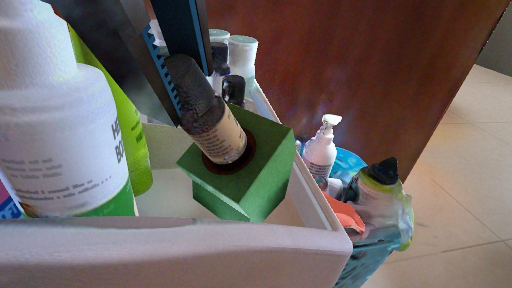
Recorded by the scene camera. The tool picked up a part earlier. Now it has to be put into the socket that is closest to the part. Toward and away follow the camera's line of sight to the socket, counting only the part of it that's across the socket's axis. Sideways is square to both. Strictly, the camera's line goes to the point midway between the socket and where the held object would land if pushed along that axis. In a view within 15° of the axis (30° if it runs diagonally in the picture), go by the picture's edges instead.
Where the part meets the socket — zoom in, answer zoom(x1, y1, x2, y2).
zoom(110, 50, 290, 230)
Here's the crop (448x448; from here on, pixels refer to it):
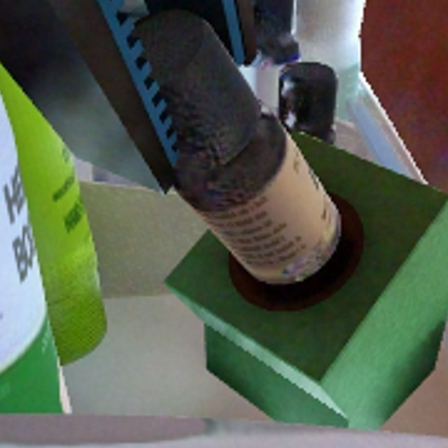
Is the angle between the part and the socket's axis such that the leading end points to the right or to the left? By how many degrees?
right, 3.8°
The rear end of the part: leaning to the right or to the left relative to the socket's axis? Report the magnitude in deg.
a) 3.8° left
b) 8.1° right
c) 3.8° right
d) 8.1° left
a
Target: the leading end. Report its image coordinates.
(292, 239)
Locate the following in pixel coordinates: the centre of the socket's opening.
(294, 246)
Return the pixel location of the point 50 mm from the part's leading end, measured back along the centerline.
(176, 87)
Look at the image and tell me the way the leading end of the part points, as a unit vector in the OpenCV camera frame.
[0.29, 0.50, 0.81]
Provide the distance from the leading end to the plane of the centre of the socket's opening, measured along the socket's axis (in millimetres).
3.1 mm
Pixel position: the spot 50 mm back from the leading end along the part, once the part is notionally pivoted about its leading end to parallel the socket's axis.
(194, 79)
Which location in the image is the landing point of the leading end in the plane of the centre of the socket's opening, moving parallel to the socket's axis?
(296, 246)
